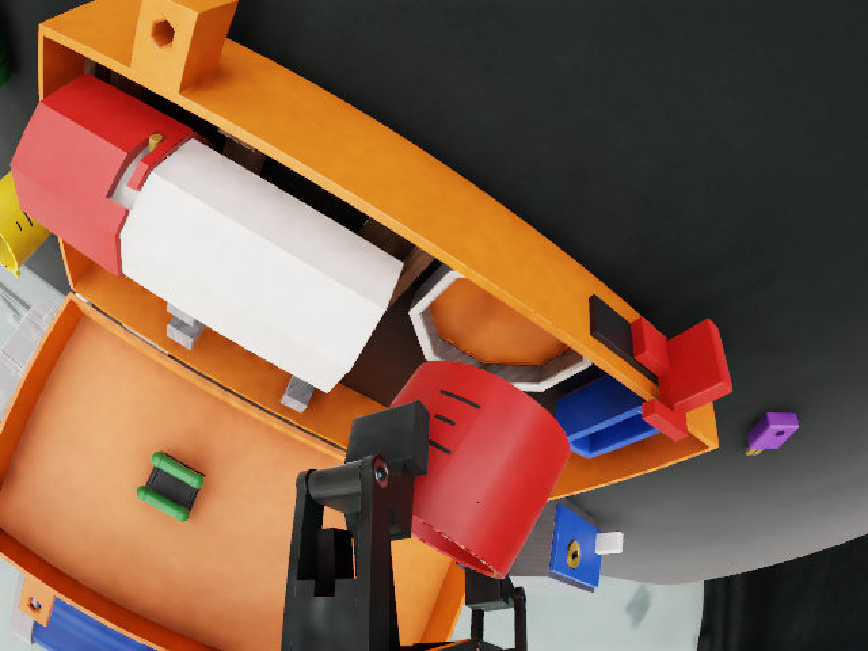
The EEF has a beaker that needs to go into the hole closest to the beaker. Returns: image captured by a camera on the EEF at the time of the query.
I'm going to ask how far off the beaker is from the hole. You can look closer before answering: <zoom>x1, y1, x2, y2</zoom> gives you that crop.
<zoom>210, 191, 670, 651</zoom>
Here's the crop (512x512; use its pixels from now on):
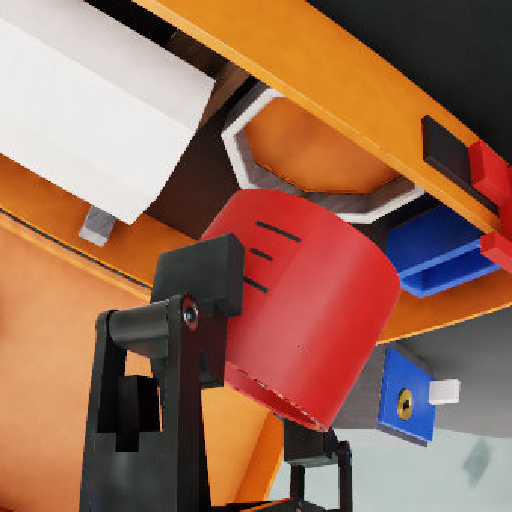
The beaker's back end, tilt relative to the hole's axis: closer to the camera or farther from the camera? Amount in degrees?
farther, 4 deg
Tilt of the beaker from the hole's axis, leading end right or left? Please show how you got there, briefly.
Leading end at (311, 253)
30 mm back along its center line: (255, 341)
If it were straight, that would be at (293, 352)
The difference has a component of 39.5 px left
At about 3.85 px/mm, that's 39.5 / 3.85 = 10.3 mm
Its back end leans asin(10.3 / 30) = 20° that way, so its leading end points right
Final answer: right
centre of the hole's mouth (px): (326, 165)
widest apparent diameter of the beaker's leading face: 195 px
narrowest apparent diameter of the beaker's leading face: 79 px
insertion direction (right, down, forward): [0.22, -0.74, 0.63]
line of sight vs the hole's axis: 51 deg
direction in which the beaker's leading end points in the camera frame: [0.53, -0.69, 0.49]
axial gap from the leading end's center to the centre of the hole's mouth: 32.7 mm
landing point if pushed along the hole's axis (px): (325, 165)
